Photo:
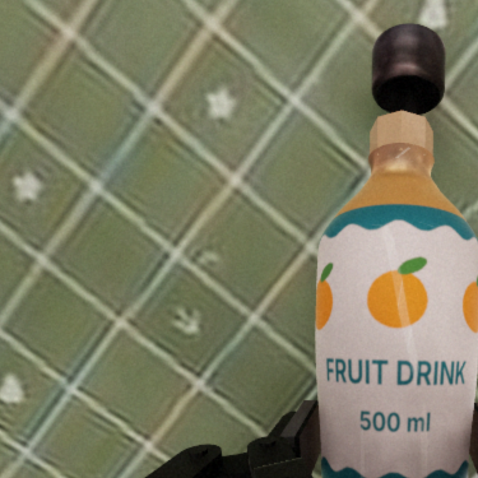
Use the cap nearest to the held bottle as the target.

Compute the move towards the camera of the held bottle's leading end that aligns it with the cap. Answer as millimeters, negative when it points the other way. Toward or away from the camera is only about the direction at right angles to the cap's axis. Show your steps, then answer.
Leading end at x=401, y=131, cap at x=408, y=97
Gap along the axis ≈ 17.2 mm
Pushed straight in, it lands at x=402, y=83
Its miss has a component of 13.8 px nearer to the camera
Scale that way ≈ 1.6 px/mm
Offset = 13.8 / 1.6 = 8.6 mm
Answer: -8.6
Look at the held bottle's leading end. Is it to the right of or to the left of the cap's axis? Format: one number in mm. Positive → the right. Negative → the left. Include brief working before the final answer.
Leading end at x=401, y=131, cap at x=408, y=97
Gap along the axis ≈ 17.2 mm
Pushed straight in, it lands at x=402, y=83
Its miss has a component of 5.9 px to the left
Scale that way ≈ 2.51 px/mm
Offset = 5.9 / 2.51 = 2.4 mm
Answer: -2.4
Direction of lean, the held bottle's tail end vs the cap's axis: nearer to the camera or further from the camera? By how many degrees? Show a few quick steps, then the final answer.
If it were straight, the held bottle would be seen about 64° from end-on
It's seen about 59° from end-on
Its tail end leans 64 - 59 = 5° nearer to the camera, so its leading end points further from the camera
Answer: Nearer, 5°
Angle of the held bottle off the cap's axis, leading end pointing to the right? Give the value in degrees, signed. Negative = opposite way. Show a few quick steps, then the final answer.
Leading end at x=401, y=131
50 mm back along its center line: x=398, y=260
If it were straight, that would be at x=398, y=262
The difference has a component of 0.1 px to the left
At about 2.47 px/mm, that's 0.1 / 2.47 = 0.0 mm
Its tail end leans asin(0.0 / 50) = 0° that way
Answer: 0
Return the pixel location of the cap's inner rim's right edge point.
x=440, y=97
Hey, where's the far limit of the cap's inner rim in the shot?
x=407, y=115
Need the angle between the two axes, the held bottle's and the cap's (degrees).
5°
